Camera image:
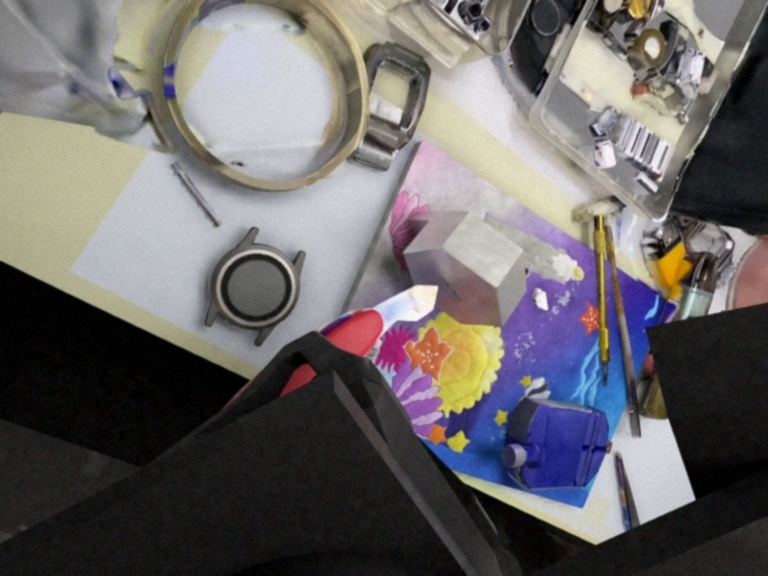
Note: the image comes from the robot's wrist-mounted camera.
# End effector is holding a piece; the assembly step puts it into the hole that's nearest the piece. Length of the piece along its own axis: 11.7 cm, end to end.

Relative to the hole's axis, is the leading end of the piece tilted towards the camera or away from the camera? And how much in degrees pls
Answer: Away, 2 deg
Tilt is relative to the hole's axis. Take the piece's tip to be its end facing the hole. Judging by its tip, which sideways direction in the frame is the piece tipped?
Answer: Right
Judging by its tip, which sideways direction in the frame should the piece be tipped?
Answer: Left
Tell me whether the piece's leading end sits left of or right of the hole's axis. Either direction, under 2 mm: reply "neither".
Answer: Left
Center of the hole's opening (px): [451, 289]
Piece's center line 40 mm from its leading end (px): [368, 340]
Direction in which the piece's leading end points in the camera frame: [0.74, -0.54, 0.39]
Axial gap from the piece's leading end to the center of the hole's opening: 4 mm
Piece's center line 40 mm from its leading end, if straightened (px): [383, 356]
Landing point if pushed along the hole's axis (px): [442, 279]
